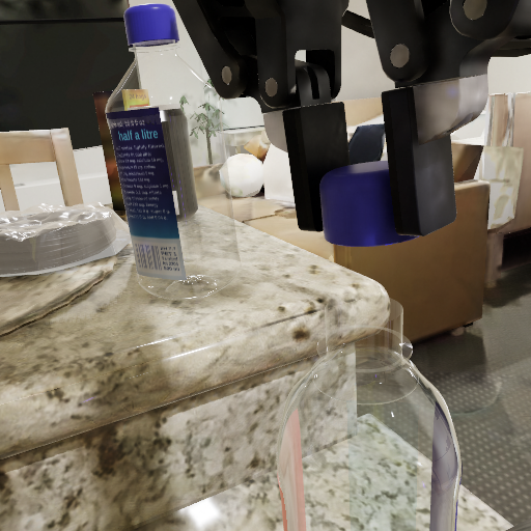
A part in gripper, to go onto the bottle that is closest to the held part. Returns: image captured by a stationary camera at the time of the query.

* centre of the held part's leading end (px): (375, 232)
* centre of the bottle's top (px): (363, 308)
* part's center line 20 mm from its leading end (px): (370, 166)
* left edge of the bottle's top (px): (324, 308)
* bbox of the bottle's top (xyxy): [325, 293, 402, 324]
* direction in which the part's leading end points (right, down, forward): [0.14, 0.95, 0.29]
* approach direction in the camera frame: [0.08, 0.95, 0.32]
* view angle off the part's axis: 76 deg
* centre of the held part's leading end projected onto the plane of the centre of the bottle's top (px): (376, 313)
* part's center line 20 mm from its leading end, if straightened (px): (374, 166)
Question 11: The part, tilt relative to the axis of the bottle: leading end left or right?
right
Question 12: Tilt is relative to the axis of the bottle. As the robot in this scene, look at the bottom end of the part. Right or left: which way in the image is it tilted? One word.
right
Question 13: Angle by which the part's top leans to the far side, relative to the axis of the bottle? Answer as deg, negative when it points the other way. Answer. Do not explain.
1
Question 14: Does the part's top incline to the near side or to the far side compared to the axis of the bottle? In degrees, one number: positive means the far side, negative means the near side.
1
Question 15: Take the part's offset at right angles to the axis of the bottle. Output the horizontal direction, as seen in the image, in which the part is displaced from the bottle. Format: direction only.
right
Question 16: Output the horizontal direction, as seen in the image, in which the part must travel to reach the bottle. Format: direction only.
left
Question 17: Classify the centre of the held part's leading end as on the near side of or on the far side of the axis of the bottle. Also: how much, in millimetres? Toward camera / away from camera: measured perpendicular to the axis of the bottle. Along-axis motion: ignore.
near side, 4 mm
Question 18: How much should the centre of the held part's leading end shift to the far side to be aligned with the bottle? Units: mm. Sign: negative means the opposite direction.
4
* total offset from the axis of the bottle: 6 mm
